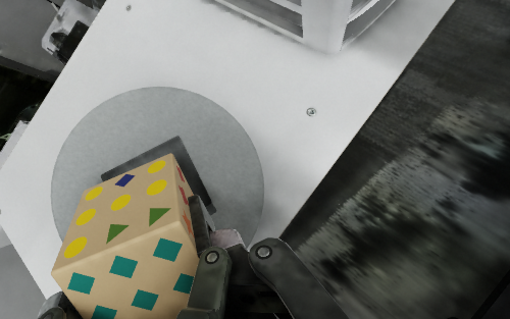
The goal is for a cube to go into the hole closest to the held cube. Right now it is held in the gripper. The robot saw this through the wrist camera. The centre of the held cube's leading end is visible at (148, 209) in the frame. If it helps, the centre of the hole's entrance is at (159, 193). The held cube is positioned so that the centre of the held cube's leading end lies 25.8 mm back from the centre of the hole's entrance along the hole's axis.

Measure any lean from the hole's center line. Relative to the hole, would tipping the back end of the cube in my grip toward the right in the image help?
Yes
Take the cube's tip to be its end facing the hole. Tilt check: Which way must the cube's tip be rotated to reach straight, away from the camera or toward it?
The tip must be rotated 15° away from the camera.
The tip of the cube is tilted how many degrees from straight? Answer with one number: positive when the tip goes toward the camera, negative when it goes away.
+15°
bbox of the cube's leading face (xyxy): [83, 151, 210, 260]
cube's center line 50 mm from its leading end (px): (145, 283)
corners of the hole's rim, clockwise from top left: (99, 175), (178, 134), (217, 211), (140, 252)
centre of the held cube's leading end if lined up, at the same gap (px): (161, 208)
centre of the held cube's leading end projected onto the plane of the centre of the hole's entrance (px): (148, 193)
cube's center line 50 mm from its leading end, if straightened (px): (149, 256)
